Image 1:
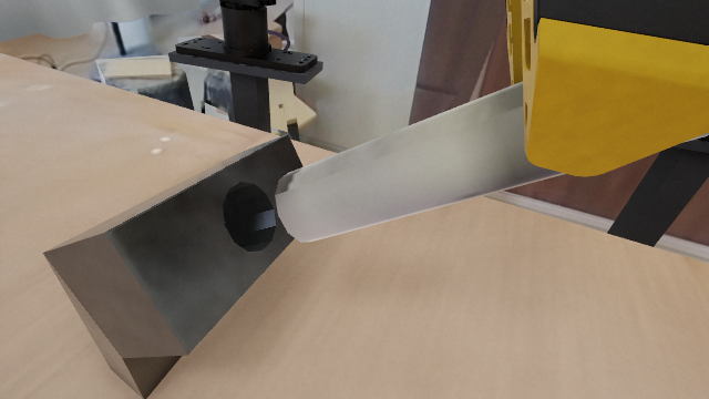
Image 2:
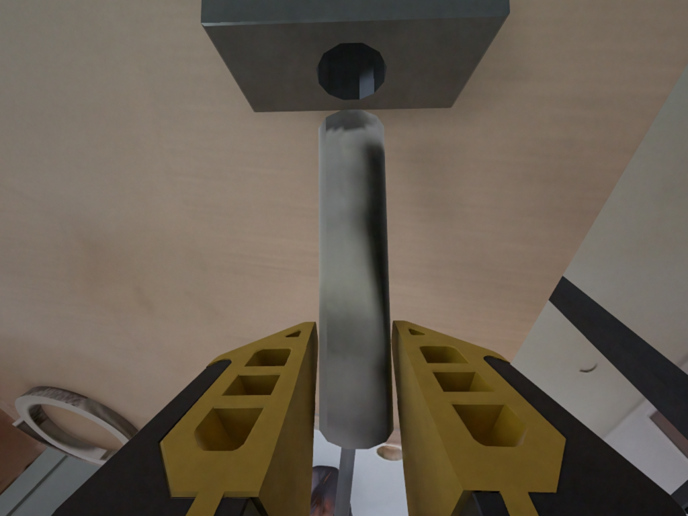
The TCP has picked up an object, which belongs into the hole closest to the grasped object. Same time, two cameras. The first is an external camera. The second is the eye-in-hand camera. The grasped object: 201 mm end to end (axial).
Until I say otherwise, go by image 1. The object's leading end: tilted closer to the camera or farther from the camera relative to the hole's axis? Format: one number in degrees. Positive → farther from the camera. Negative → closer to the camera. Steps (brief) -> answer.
Leading end at (299,207)
50 mm back along its center line: (426,166)
If it were straight, that would be at (429,172)
The difference has a component of 0.8 px closer to the camera
At about 0.79 px/mm, that's 0.8 / 0.79 = 1.0 mm
Its rear end leans asin(1.0 / 50) = 1° that way, so its leading end points farther from the camera
Final answer: 1
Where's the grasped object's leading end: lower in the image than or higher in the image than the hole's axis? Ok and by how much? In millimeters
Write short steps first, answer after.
Leading end at (299,207), hole at (251,216)
Gap along the axis ≈ 23.4 mm
Pushed straight in, it lands at (253,220)
Its miss has a component of 3.9 px down in the image
Scale that way ≈ 2.5 px/mm
Offset = 3.9 / 2.5 = 1.6 mm
Final answer: lower, 1.6 mm
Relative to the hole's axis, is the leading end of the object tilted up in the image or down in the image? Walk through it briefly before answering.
Leading end at (299,207)
50 mm back along its center line: (426,166)
If it were straight, that would be at (429,172)
The difference has a component of 6.8 px up in the image
At about 3.25 px/mm, that's 6.8 / 3.25 = 2.1 mm
Its rear end leans asin(2.1 / 50) = 2° that way, so its leading end points down in the image
Final answer: down
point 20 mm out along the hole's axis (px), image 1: (291,205)
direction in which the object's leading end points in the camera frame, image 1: [-0.85, 0.26, 0.46]
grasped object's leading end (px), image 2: (351,132)
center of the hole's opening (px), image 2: (351,75)
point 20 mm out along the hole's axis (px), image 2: (351,121)
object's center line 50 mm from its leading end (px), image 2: (351,251)
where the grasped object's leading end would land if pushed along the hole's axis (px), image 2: (350,78)
